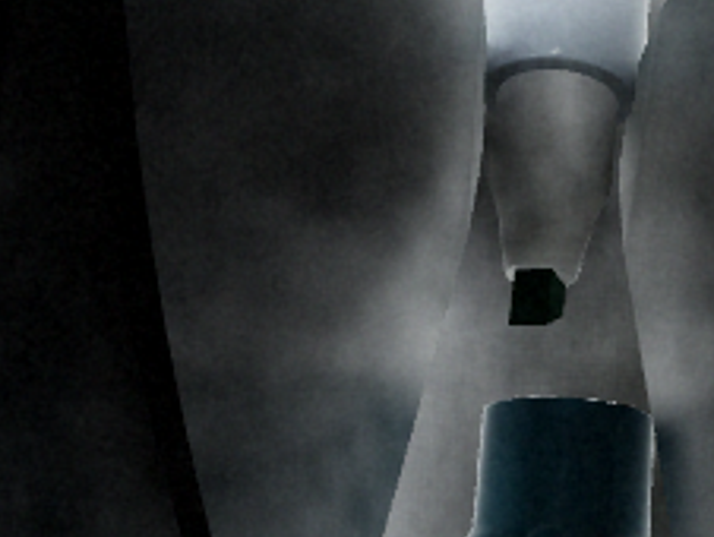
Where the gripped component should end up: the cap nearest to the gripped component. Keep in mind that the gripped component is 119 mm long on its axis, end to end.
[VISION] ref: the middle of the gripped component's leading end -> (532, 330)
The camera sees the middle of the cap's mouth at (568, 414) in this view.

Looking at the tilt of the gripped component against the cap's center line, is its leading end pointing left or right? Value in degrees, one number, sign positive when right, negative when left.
-1
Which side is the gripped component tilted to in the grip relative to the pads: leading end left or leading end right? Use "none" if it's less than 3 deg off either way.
none
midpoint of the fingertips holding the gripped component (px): (549, 113)
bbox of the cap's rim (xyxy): [493, 397, 644, 429]
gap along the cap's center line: 7.2 mm
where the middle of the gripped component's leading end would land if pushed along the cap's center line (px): (526, 412)
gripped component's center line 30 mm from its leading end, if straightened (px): (557, 39)
